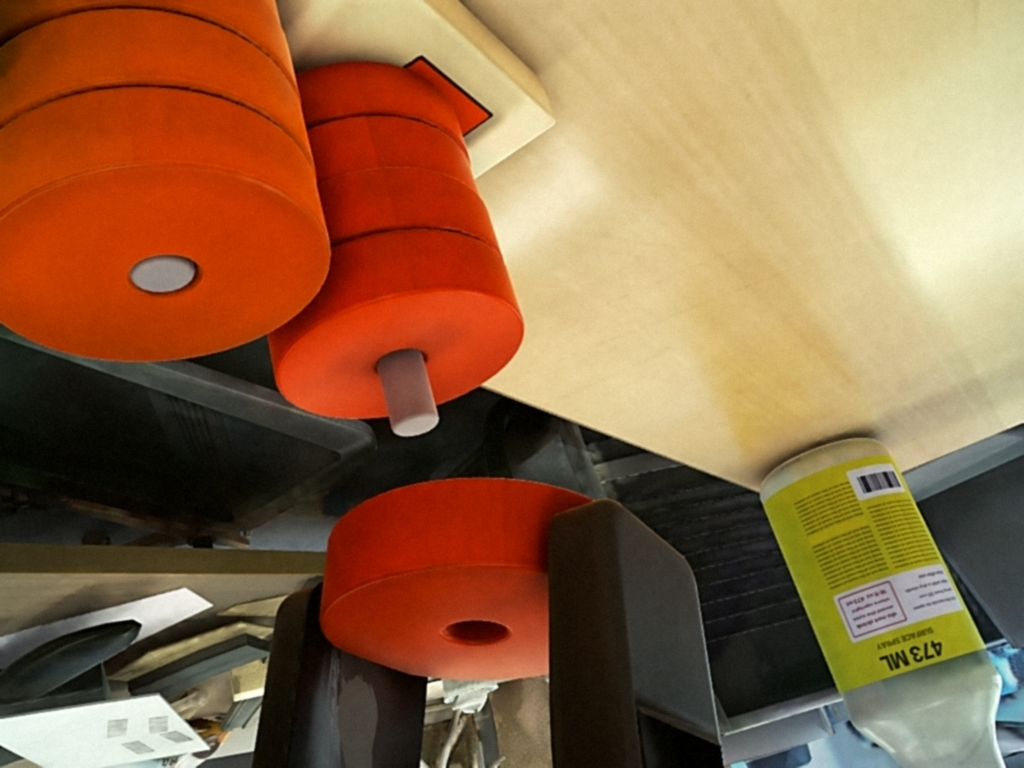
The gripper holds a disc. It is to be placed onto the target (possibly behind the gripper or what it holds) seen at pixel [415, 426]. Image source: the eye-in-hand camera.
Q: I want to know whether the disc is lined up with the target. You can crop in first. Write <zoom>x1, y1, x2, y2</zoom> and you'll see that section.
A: <zoom>270, 180, 770, 680</zoom>
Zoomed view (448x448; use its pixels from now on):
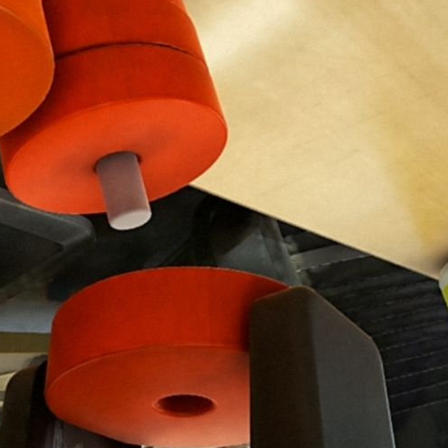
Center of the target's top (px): (130, 221)
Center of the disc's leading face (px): (189, 331)
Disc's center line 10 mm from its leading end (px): (188, 403)
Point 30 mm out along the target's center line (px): (177, 407)
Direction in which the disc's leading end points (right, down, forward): [-0.01, -0.82, 0.58]
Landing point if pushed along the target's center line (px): (150, 188)
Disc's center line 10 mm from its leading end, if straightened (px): (208, 403)
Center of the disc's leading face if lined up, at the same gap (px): (164, 357)
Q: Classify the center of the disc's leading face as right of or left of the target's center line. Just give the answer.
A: Right
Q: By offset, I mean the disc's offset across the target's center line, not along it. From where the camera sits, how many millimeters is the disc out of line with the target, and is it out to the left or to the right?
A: 4.3 mm, to the right
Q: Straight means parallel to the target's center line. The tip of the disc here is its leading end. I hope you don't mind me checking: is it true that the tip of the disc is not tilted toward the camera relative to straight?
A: Yes
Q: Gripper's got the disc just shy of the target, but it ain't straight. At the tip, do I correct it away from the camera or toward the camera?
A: Toward
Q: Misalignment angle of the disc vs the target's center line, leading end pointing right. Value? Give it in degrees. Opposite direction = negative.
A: +14.3
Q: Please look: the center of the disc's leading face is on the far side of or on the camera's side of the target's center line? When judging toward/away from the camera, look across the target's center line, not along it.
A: Camera's side
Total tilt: 17.8°
